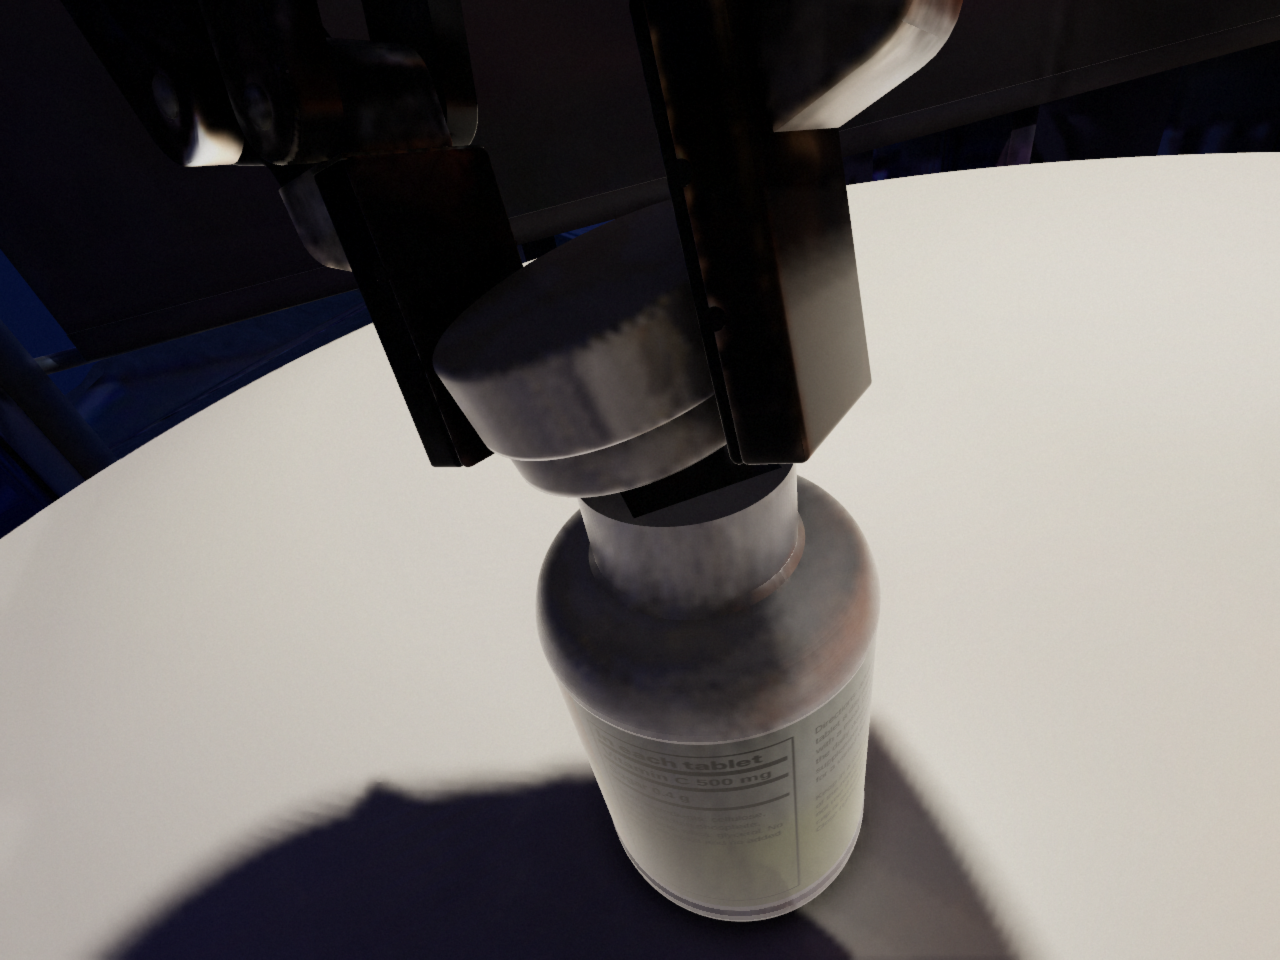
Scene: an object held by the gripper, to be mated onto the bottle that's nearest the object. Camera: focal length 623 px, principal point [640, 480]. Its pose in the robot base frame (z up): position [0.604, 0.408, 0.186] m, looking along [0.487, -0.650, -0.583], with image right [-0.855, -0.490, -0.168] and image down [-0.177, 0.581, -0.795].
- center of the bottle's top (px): [680, 452]
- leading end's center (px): [646, 397]
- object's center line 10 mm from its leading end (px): [612, 327]
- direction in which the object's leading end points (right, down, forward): [0.40, 0.74, 0.54]
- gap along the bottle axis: 12.4 mm
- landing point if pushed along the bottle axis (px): [661, 477]
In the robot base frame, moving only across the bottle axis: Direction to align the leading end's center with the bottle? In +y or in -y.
-y
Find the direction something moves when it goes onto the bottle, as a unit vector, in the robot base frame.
[0.00, 0.00, -1.00]
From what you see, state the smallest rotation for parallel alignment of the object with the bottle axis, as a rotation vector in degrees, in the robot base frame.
[7, -12, 0]
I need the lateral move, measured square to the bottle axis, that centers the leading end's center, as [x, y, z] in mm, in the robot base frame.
[0.1, -6.0, 0.0]
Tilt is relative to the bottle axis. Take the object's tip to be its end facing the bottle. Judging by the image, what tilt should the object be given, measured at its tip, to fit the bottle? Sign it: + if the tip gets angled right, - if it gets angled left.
-14°
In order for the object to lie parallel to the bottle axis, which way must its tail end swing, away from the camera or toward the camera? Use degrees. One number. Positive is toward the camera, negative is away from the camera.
+1
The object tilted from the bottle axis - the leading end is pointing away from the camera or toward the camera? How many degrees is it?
1° toward
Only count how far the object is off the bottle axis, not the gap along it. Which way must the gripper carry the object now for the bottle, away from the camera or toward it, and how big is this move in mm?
Away from the camera, 5.0 mm.
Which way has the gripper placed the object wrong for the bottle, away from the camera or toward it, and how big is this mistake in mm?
Toward the camera, 5.0 mm.
